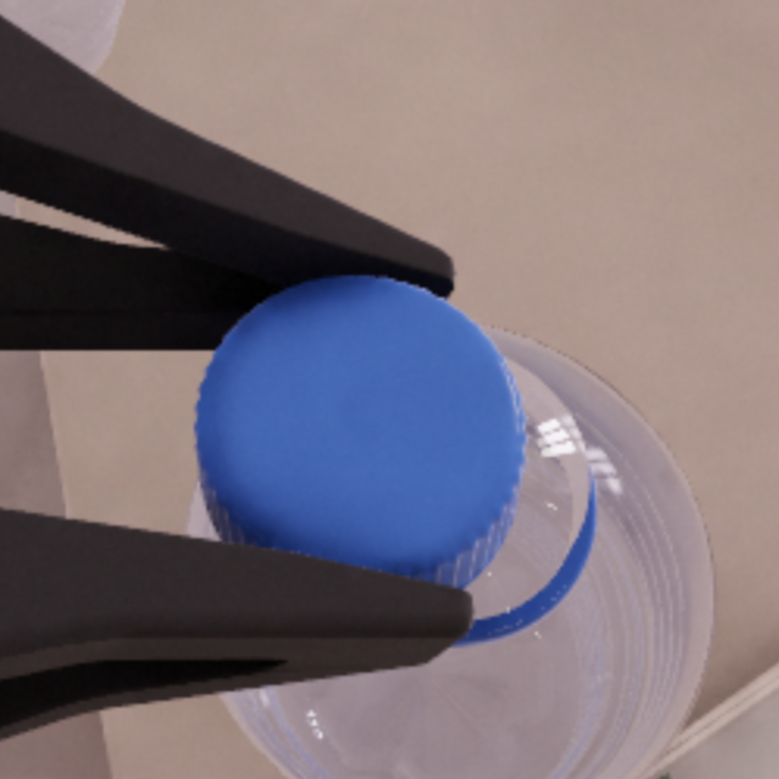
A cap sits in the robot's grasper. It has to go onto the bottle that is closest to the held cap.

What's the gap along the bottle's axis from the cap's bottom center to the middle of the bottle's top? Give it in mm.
Unclear when looking along the axis: roughly 3 to 18 mm. A look from the side would settle it.
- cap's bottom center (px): (355, 464)
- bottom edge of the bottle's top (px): (466, 605)
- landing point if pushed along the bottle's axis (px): (357, 478)
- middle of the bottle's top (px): (450, 469)
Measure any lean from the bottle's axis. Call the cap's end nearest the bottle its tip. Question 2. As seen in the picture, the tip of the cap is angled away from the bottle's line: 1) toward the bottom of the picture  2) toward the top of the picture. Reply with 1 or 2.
1
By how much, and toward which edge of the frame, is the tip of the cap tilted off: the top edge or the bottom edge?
5° toward the bottom edge
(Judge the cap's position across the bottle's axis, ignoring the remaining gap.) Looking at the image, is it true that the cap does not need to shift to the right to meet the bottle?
No
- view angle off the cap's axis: 19 degrees
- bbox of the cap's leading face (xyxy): [200, 323, 518, 622]
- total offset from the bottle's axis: 9 mm
